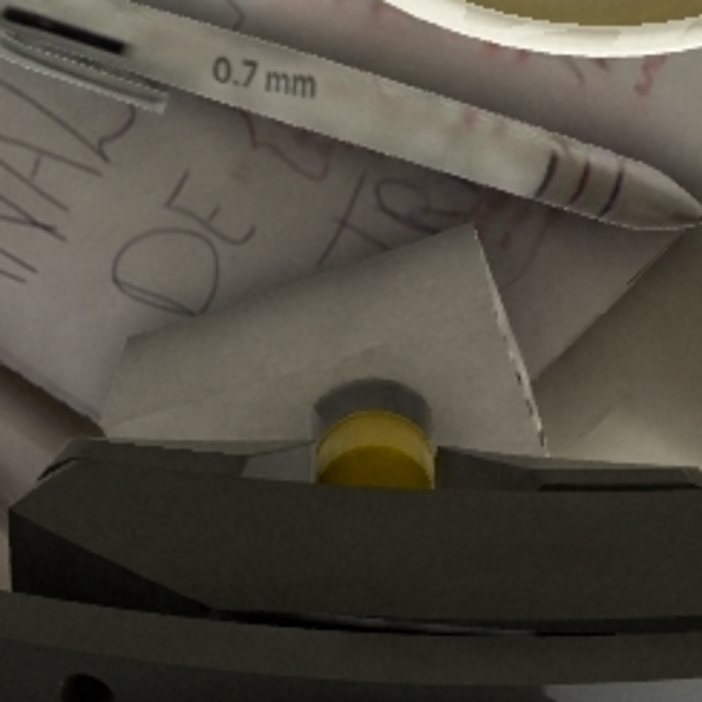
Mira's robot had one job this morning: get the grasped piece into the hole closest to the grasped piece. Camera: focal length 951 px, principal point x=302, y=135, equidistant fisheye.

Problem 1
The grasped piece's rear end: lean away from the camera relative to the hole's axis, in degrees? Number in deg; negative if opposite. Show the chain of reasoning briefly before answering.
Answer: Leading end at x=373, y=468
10 mm back along its center line: x=373, y=485
If it were straight, that would be at x=375, y=507
The difference has a component of 17.9 px closer to the camera
At about 4.15 px/mm, that's 17.9 / 4.15 = 4.3 mm
Its rear end leans asin(4.3 / 10) = 25° that way, so its leading end points farther from the camera
=> -25
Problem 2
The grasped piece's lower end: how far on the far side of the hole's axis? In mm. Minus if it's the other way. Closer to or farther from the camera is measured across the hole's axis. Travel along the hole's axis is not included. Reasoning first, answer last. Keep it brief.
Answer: Leading end at x=373, y=468, hole at x=370, y=427
Gap along the axis ≈ 7.2 mm
Pushed straight in, it lands at x=372, y=442
Its miss has a component of 14.7 px farther from the camera
Scale that way ≈ 4.09 px/mm
Offset = 14.7 / 4.09 = 3.6 mm
=> 3.6
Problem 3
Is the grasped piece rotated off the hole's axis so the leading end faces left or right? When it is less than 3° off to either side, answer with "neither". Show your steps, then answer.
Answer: Leading end at x=373, y=468
10 mm back along its center line: x=373, y=485
If it were straight, that would be at x=375, y=507
The difference has a component of 0.7 px left
At about 5.94 px/mm, that's 0.7 / 5.94 = 0.1 mm
Its rear end leans asin(0.1 / 10) = 1° that way, so its leading end points right
=> neither
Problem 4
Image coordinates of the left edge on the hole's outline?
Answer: x=306, y=430
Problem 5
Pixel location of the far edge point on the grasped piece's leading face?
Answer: x=375, y=525
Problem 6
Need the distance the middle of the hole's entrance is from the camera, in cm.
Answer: 17.6 cm
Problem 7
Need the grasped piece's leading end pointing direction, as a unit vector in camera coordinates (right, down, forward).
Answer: [0.07, 0.05, 1.00]
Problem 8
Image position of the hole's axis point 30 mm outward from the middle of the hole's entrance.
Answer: x=375, y=547
